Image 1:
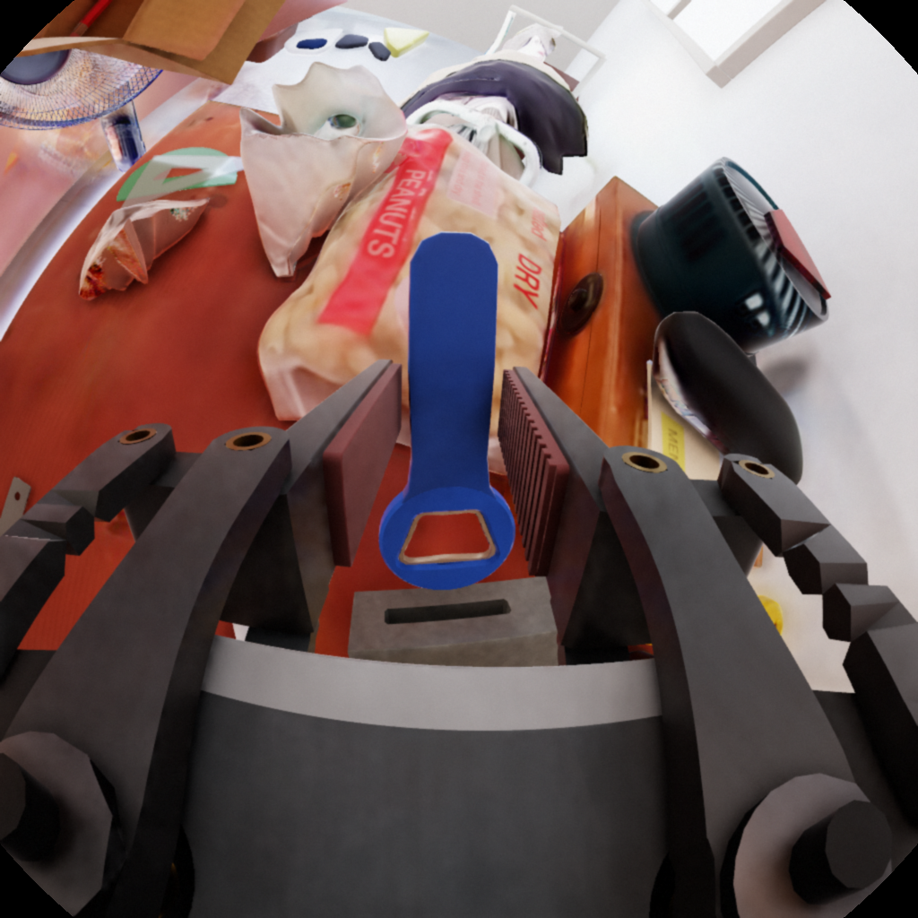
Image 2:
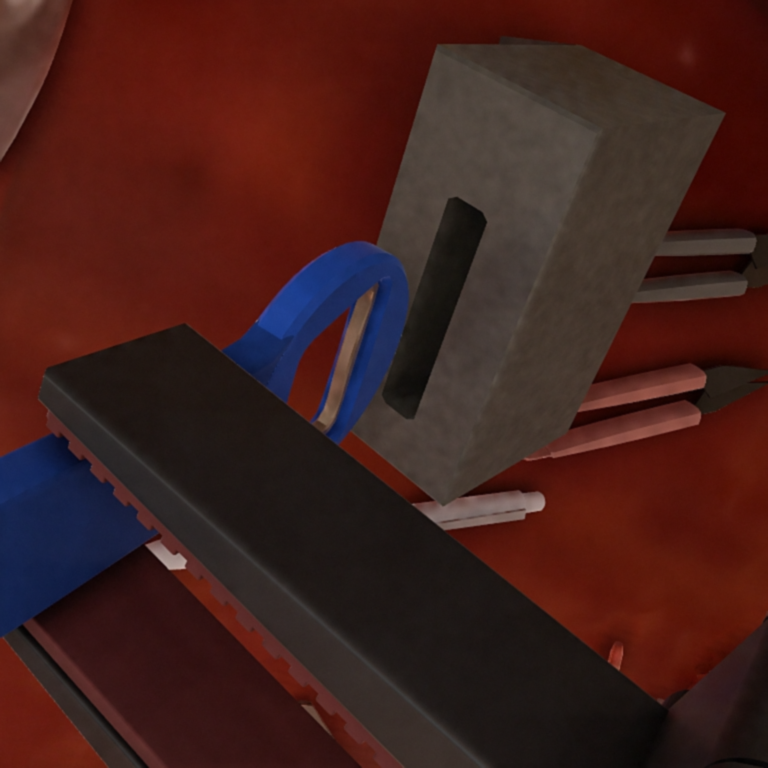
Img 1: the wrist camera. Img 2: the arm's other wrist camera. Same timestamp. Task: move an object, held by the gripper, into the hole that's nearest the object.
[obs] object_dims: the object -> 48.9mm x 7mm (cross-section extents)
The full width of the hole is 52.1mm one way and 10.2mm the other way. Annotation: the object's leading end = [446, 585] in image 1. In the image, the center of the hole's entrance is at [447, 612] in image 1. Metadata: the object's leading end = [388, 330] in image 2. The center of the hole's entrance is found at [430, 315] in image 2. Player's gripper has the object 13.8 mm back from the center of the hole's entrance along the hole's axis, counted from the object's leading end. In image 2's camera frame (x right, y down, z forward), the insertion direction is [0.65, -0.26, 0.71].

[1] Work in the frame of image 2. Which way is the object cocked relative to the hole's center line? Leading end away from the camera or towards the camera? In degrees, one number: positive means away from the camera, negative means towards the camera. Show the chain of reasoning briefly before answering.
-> If it were straight, the object would be seen about 43° from end-on
It's seen about 36° from end-on
Its rear end leans 43 - 36 = 7° towards the camera, so its leading end points away from the camera
Answer: 7
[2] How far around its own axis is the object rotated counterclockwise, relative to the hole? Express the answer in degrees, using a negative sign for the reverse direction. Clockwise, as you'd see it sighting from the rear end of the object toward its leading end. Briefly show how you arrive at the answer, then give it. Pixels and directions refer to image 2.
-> Across its leading end, its midline runs from [374, 322] to [402, 339]
Matched to the hole, that would run from [374, 322] to [402, 339]
So it's rolled about 0°
Answer: 0
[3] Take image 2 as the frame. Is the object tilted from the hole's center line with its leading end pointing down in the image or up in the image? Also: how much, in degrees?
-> Up, 6 degrees
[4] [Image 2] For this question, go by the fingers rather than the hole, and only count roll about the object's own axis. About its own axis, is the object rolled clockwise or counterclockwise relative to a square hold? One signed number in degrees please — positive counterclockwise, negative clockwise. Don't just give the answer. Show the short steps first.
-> Across its leading end, its midline runs from [374, 322] to [402, 339]
Square in the fingers, that would run from [375, 320] to [401, 341]
So it's rolled about 8° counterclockwise
Answer: 8
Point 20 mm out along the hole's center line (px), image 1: [446, 572]
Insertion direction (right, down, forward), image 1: [0.01, 0.95, 0.31]
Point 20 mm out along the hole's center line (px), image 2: [367, 336]
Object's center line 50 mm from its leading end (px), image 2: [224, 423]
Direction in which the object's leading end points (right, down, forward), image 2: [0.52, -0.34, 0.78]
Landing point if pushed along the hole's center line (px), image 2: [430, 316]
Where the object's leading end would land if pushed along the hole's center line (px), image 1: [447, 612]
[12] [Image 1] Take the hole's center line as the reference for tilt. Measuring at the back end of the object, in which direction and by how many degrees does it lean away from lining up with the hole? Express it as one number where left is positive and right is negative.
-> -2°
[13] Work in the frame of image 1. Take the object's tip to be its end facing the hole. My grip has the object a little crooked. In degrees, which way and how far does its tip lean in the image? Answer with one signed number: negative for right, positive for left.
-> 2°
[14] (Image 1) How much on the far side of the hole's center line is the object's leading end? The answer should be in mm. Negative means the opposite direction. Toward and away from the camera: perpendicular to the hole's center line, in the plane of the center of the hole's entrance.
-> -0.2
